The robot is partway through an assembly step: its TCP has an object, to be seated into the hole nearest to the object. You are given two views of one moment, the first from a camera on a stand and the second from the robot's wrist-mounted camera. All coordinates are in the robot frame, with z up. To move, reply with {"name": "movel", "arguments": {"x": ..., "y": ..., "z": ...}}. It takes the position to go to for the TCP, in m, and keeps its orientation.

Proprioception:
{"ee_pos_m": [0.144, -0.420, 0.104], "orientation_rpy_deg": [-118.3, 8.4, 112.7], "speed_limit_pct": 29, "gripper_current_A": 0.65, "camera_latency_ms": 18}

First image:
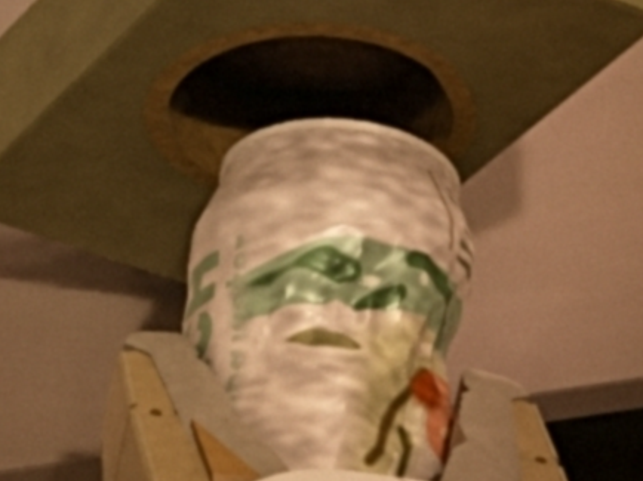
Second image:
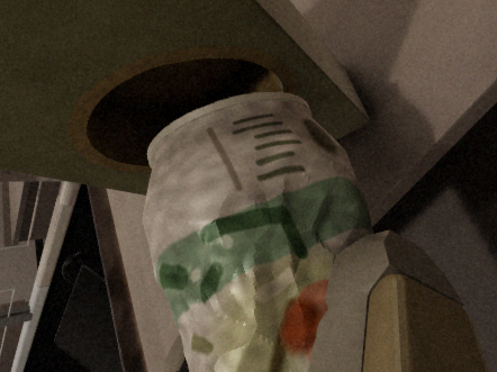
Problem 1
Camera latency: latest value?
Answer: 18 ms
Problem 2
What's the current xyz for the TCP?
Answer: [0.144, -0.420, 0.104]
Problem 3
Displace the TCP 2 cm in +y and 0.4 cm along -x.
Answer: {"name": "movel", "arguments": {"x": 0.140, "y": -0.400, "z": 0.104}}
